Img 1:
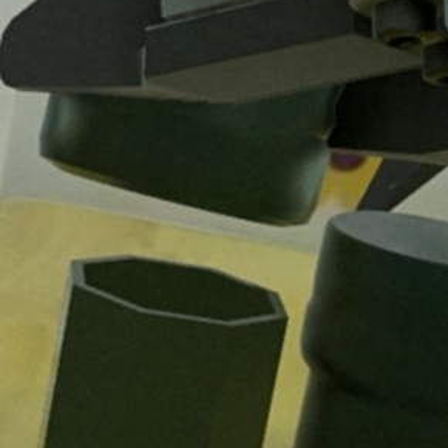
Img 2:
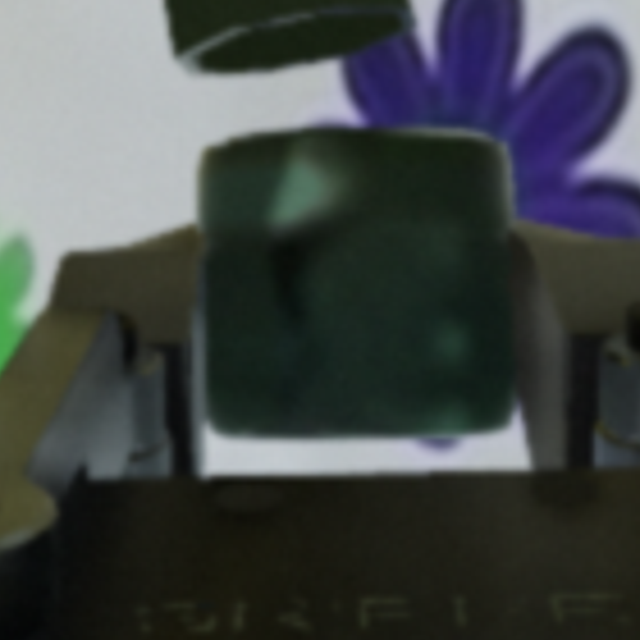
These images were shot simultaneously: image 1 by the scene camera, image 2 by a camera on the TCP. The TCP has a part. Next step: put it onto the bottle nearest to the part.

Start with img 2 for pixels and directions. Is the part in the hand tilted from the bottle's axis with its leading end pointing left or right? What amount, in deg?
right, 10 degrees
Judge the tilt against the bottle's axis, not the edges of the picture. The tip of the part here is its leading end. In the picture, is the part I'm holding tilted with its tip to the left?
No
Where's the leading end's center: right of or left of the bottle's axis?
right
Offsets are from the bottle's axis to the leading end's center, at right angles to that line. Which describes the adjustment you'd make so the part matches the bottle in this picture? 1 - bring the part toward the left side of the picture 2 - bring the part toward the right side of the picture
1
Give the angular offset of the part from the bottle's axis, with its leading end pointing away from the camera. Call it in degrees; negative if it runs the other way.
-4
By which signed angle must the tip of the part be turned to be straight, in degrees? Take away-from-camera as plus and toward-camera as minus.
+4°
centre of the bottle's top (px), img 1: [177, 288]
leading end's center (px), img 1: [171, 197]
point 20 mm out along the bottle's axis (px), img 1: [209, 118]
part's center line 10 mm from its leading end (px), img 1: [194, 110]
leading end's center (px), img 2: [353, 138]
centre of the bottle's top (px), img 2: [298, 42]
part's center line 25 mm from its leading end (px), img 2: [359, 395]
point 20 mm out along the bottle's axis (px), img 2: [336, 236]
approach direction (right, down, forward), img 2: [-0.19, -0.92, 0.34]
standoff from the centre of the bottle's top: 10.8 mm
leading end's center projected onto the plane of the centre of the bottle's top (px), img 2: [332, 36]
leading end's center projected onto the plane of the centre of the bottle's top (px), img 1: [154, 289]
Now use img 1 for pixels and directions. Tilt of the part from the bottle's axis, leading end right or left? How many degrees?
left, 4 degrees
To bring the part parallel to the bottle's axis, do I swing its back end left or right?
left
